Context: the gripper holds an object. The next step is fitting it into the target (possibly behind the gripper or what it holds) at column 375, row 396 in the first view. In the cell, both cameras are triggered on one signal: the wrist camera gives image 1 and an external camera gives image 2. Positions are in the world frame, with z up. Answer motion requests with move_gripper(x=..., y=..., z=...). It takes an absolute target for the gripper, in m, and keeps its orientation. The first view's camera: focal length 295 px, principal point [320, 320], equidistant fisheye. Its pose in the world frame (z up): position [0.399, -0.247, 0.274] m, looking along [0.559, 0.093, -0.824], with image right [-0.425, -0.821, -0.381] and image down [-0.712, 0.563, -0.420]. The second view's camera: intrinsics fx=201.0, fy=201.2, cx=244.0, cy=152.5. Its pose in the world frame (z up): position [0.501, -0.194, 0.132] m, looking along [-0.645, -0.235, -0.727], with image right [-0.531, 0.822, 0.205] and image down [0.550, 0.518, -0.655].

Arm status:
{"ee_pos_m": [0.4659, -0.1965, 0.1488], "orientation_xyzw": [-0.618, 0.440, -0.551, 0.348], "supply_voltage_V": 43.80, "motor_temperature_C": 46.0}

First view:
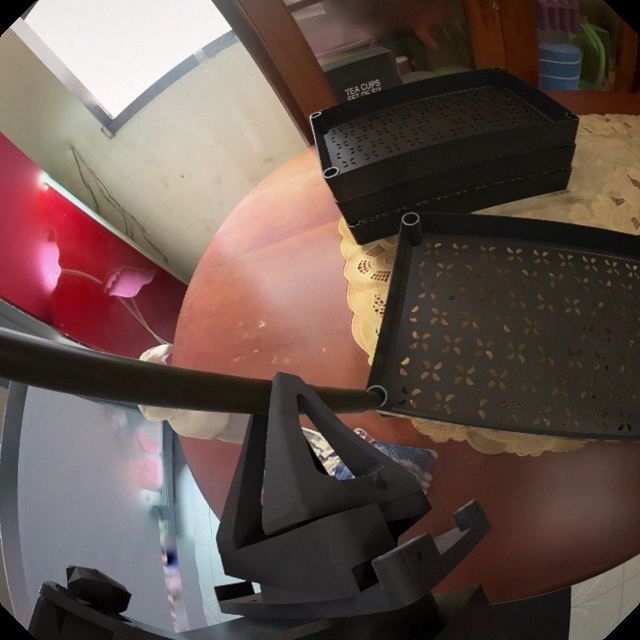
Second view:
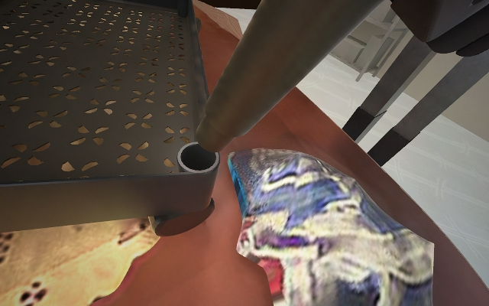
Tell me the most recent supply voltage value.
43.80 V
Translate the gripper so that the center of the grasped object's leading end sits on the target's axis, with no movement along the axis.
move_gripper(x=0.4706, y=-0.1987, z=0.1488)
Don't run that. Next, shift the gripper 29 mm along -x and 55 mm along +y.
move_gripper(x=0.4369, y=-0.1415, z=0.1488)
